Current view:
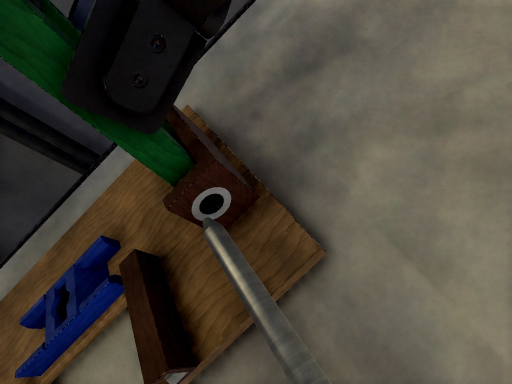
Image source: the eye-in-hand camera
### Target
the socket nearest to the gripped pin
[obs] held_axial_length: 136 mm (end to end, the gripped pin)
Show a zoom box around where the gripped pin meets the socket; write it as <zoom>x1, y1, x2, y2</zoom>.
<zoom>120, 160, 240, 280</zoom>
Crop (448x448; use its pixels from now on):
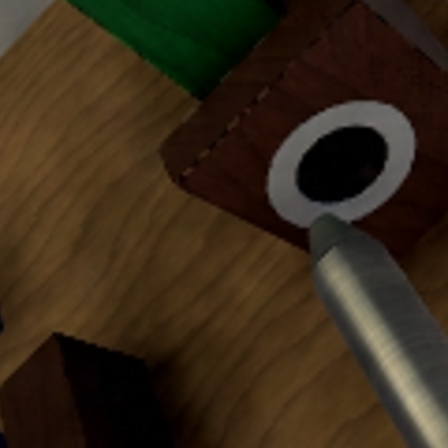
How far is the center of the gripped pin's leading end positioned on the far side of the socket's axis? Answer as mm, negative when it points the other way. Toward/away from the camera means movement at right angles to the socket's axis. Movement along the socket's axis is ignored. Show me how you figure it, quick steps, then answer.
Leading end at [322, 224], socket at [342, 165]
Gap along the axis ≈ 14.0 mm
Pushed straight in, it lands at [279, 153]
Its miss has a component of 44.1 px closer to the camera
Scale that way ≈ 5.5 px/mm
Offset = 44.1 / 5.5 = 8.0 mm
So: -8.0
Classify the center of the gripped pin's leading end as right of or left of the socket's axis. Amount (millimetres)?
6.0 mm left
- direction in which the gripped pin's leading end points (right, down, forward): [-0.52, -0.56, 0.64]
